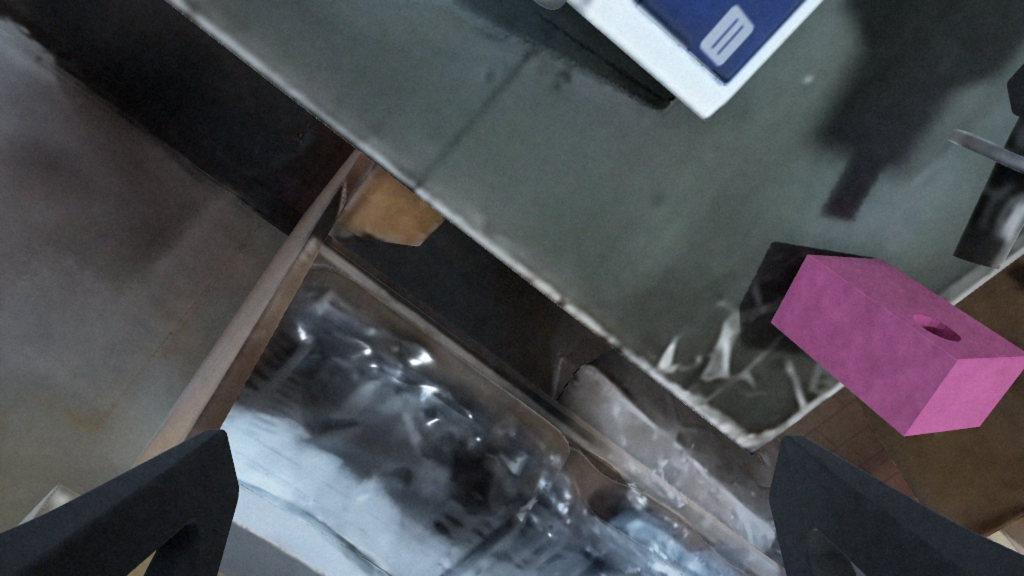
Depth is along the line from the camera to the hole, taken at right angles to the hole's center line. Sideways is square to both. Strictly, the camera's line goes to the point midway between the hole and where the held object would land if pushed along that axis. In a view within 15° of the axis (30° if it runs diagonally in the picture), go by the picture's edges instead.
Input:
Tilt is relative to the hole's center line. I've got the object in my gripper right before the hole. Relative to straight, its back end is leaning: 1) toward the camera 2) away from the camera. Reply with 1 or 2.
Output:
2

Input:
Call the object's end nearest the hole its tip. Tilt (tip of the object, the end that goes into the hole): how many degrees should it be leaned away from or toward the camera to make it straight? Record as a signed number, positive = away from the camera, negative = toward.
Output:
7°

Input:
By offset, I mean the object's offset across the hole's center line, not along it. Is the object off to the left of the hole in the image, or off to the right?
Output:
It's off to the left.

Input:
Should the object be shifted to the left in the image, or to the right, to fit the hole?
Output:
It should be shifted to the right.

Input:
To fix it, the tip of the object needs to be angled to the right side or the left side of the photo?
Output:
It needs to be angled to the left side.

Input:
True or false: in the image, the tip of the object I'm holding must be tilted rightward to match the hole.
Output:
False
